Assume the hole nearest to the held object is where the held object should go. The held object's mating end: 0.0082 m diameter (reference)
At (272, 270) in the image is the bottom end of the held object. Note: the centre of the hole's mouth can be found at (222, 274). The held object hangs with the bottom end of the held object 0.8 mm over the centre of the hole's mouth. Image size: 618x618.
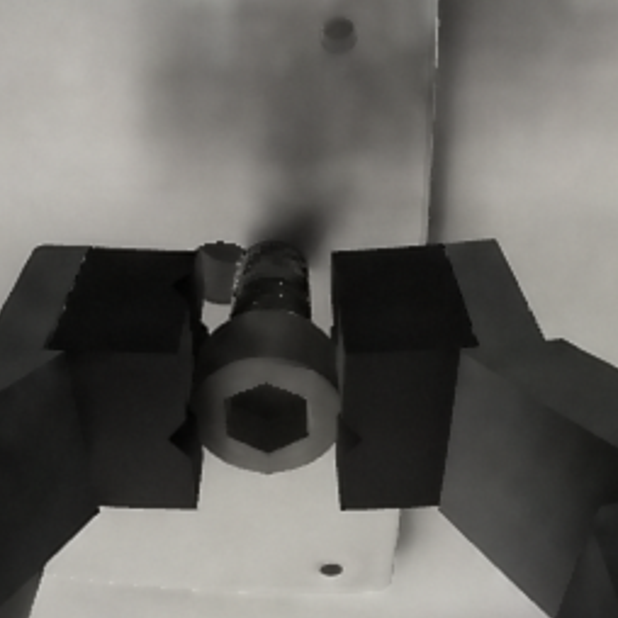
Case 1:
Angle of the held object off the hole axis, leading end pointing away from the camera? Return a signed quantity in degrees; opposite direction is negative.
8
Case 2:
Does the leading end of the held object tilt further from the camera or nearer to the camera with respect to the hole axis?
Further
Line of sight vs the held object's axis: 27°
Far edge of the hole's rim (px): (219, 304)
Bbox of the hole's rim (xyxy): [184, 243, 261, 304]
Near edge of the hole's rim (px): (226, 243)
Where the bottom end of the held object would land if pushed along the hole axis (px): (272, 266)
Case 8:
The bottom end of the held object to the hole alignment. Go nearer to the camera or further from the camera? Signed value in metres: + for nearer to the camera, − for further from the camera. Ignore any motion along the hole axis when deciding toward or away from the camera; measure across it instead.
-0.0021
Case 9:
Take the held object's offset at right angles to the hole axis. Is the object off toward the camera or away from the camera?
toward the camera
